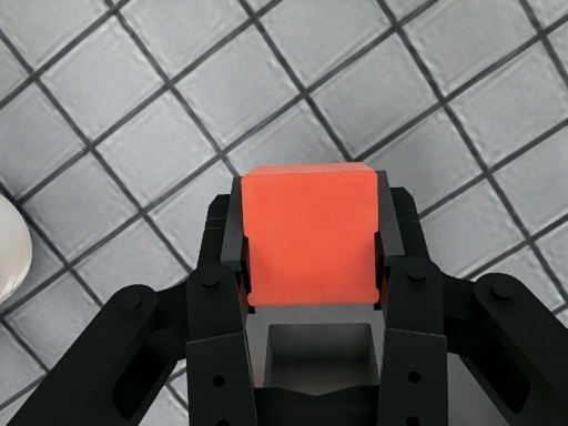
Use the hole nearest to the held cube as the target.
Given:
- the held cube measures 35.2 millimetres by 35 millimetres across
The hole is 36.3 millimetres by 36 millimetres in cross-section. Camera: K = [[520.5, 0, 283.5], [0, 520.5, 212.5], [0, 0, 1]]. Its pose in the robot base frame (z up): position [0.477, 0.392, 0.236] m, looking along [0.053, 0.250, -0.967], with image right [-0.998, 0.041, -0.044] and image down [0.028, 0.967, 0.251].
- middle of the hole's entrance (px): (320, 360)
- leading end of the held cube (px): (313, 286)
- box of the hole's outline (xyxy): [261, 322, 383, 405]
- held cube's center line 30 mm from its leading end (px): (309, 187)
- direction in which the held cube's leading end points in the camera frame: [0.04, 0.99, 0.16]
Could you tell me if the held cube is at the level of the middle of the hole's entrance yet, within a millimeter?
no
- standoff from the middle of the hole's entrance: 30.1 mm
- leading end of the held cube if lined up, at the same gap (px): (318, 286)
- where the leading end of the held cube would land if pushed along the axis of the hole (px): (315, 360)
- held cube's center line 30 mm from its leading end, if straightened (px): (310, 197)
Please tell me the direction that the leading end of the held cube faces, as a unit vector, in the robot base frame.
[-0.01, 1.00, 0.09]
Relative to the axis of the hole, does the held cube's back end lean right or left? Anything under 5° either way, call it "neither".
neither
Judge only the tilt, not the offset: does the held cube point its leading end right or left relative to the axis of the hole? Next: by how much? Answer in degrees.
right, 1°
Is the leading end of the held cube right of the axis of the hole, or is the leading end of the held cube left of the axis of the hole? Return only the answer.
left
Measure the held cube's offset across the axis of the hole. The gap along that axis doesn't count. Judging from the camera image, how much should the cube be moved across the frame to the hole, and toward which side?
1.7 mm toward the right
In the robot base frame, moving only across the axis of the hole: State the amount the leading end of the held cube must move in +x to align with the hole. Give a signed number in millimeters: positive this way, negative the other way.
-1.7
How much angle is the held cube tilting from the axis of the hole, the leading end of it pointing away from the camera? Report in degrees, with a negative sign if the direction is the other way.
-20
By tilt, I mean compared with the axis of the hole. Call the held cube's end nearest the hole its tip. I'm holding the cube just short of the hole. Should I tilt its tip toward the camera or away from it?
Away from the camera.
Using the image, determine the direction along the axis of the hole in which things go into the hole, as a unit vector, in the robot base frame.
[0.00, 0.97, -0.25]
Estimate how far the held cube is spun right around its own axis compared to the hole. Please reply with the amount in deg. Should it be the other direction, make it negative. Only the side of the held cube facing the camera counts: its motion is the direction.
0
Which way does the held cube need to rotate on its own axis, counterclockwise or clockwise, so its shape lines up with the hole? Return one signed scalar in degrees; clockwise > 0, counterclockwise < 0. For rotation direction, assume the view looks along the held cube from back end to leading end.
0
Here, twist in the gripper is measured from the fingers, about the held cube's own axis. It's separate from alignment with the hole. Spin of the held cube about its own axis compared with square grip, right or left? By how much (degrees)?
0°
